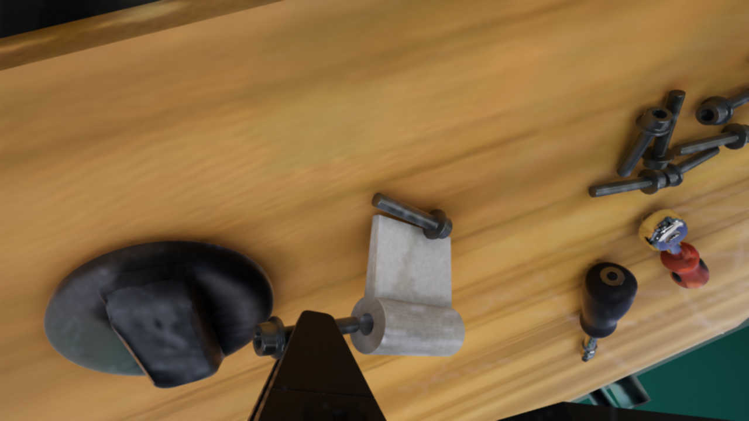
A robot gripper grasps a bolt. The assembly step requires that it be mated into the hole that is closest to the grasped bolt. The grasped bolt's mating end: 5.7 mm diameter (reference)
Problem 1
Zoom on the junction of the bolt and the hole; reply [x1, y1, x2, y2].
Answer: [310, 270, 410, 370]
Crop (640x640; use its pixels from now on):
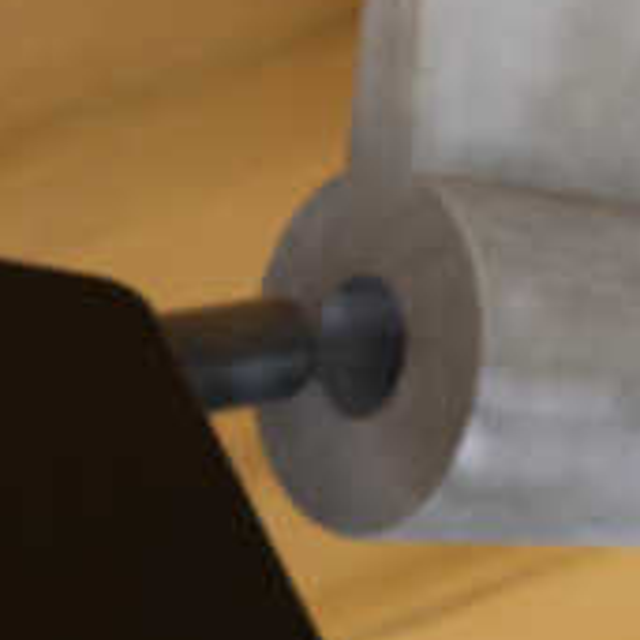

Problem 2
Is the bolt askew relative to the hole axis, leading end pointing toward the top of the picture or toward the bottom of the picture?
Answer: up

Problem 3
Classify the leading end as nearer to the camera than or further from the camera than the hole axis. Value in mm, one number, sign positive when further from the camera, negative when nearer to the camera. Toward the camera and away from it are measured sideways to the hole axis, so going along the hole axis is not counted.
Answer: 3.8

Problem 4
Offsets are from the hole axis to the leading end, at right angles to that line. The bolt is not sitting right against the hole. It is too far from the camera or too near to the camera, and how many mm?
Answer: Too far from the camera, by 3.8 mm.

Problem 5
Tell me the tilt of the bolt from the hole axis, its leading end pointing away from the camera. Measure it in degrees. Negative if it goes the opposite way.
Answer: -3

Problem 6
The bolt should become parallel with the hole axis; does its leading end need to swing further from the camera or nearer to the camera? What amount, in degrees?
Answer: 3° further

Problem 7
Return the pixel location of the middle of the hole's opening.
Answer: (360, 346)

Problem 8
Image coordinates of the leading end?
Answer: (288, 345)

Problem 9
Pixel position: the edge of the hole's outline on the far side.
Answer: (315, 342)

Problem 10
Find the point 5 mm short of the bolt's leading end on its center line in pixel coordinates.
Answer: (215, 357)

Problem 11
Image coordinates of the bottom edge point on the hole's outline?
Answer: (354, 420)

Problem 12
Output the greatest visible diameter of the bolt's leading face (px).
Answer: 106

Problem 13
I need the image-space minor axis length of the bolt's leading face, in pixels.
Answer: 58

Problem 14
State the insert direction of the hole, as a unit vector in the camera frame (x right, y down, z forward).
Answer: [0.75, 0.24, 0.61]

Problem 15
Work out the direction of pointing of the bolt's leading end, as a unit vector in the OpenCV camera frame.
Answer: [0.78, 0.04, 0.62]

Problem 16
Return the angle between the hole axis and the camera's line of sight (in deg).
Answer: 50

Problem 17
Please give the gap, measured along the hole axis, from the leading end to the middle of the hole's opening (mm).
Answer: 2.1

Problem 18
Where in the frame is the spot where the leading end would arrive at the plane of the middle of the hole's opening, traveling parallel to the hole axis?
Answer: (316, 347)
